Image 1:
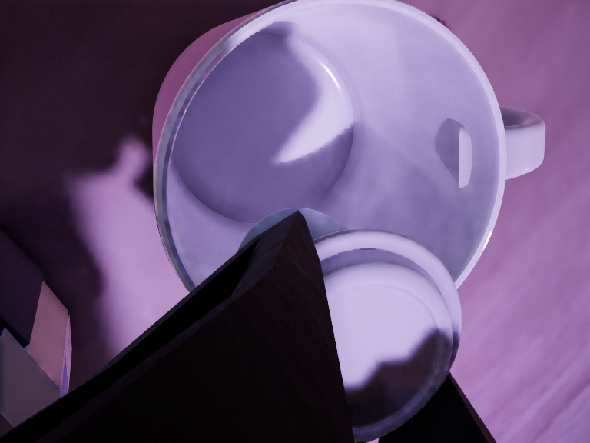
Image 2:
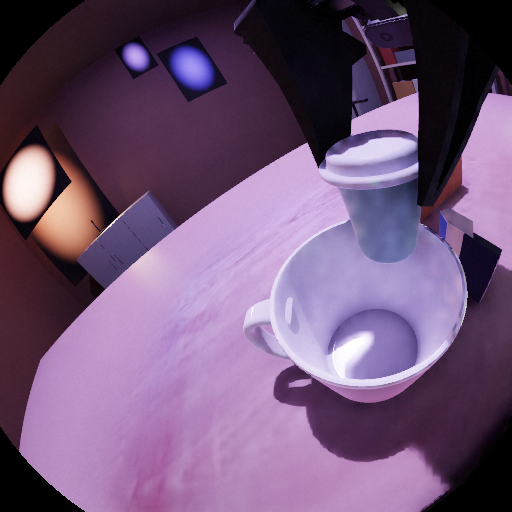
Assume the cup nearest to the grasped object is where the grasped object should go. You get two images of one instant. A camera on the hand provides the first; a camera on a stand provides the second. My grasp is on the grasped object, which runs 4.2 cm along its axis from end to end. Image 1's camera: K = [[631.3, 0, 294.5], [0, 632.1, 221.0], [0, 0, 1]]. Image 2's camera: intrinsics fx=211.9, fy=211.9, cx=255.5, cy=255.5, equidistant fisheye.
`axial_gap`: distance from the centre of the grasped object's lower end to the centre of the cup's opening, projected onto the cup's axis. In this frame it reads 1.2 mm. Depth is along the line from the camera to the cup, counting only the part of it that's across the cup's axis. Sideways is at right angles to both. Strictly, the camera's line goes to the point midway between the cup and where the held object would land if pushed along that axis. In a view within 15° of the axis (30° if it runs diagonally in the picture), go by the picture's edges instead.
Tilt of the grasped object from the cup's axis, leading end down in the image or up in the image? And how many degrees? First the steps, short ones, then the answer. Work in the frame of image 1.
Leading end at (290, 261)
30 mm back along its center line: (339, 325)
If it were straight, that would be at (340, 325)
The difference has a component of 0.6 px down in the image
At about 5.36 px/mm, that's 0.6 / 5.36 = 0.1 mm
Its tail end leans asin(0.1 / 30) = 0° that way
Answer: 0°
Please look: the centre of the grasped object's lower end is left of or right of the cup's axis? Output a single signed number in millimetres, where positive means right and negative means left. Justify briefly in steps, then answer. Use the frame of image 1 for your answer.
Leading end at (290, 261), cup at (345, 190)
Gap along the axis ≈ 1.2 mm
Pushed straight in, it lands at (289, 259)
Its miss has a component of 56.1 px left
Scale that way ≈ 4.5 px/mm
Offset = 56.1 / 4.5 = 12.5 mm
Answer: -12.5
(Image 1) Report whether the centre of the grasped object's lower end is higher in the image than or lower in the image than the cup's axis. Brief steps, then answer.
Leading end at (290, 261), cup at (345, 190)
Gap along the axis ≈ 1.2 mm
Pushed straight in, it lands at (289, 259)
Its miss has a component of 63.5 px down in the image
Scale that way ≈ 4.48 px/mm
Offset = 63.5 / 4.48 = 14.2 mm
Answer: Lower
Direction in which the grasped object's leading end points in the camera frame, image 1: [-0.28, -0.30, 0.91]
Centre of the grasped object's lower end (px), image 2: (388, 243)
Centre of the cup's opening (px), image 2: (364, 277)
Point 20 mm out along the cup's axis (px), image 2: (356, 235)
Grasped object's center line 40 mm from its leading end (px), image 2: (371, 146)
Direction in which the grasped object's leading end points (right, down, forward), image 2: [0.45, 0.70, 0.55]
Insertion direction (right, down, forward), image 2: [0.46, 0.70, 0.55]
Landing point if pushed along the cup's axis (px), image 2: (388, 245)
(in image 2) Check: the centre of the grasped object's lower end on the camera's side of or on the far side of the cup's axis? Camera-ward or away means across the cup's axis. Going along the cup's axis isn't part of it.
Far side
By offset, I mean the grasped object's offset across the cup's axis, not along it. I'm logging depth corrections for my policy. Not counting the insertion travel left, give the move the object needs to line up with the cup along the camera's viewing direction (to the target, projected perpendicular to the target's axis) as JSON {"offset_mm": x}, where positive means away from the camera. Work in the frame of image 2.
{"offset_mm": -15.3}
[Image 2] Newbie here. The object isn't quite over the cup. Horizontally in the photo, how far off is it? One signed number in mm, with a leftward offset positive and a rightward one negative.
-11.1 mm
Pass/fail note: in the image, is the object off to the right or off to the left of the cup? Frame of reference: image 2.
Off to the right
